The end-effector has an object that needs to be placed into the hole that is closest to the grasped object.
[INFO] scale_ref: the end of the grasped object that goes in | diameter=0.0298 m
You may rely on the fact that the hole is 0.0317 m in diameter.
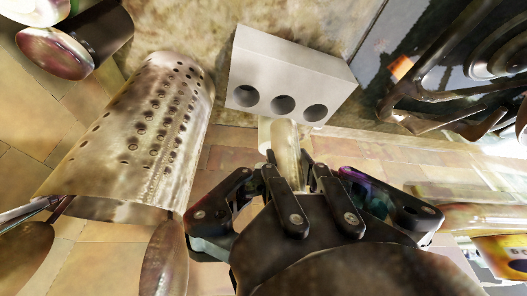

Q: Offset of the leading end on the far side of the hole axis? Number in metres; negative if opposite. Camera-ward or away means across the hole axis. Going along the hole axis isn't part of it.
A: 0.0022
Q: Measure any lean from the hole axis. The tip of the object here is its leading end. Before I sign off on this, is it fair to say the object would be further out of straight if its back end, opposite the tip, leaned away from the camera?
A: Yes
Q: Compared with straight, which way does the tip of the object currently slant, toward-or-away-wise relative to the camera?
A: Toward the camera
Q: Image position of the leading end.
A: (283, 126)
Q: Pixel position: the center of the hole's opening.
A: (282, 105)
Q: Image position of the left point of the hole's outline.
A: (269, 107)
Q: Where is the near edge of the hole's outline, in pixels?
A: (281, 94)
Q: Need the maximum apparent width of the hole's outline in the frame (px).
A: 26
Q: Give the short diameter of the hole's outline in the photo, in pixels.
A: 20
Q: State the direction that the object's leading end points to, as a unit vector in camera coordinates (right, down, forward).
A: [-0.01, -0.86, 0.51]
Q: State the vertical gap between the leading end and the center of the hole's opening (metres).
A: 0.0317
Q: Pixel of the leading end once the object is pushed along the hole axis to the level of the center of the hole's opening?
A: (281, 107)
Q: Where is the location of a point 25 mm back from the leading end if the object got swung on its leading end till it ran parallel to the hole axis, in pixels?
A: (284, 143)
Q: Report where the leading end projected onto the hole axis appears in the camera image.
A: (284, 124)
